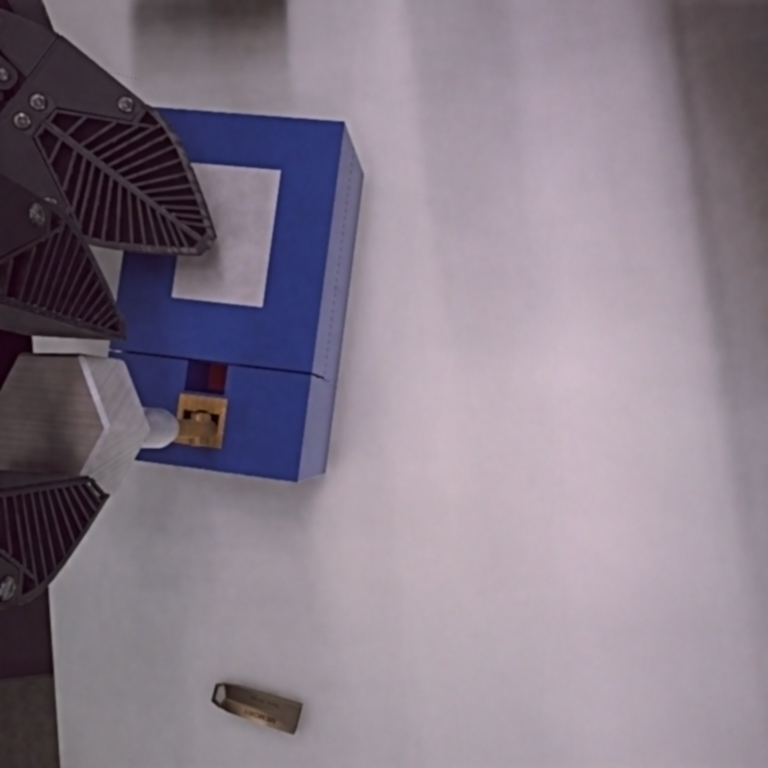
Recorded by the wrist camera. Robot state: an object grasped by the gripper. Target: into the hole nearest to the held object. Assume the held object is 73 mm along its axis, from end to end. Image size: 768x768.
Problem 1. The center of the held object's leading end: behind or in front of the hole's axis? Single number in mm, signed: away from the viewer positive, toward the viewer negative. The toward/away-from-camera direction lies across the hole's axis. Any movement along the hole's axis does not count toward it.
-8.0

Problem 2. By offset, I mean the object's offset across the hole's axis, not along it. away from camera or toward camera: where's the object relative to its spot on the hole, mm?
toward camera, 8.0 mm

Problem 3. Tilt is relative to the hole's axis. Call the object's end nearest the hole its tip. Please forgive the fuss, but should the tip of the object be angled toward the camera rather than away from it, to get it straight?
No

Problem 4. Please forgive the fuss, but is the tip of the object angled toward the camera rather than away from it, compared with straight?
Yes

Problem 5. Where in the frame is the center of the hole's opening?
(200, 420)

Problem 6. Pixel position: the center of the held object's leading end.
(214, 429)

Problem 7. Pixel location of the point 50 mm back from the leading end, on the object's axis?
(109, 426)

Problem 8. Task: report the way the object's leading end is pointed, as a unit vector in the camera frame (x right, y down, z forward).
[0.36, 0.08, 0.93]

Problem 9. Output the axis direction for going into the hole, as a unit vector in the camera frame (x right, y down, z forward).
[0.11, 0.07, 0.99]

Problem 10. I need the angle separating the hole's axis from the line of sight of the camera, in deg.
21°

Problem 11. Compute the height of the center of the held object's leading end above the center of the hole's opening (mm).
7.1 mm

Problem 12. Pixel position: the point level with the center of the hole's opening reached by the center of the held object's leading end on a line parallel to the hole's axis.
(221, 429)

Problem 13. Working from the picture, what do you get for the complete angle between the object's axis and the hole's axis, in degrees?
15°
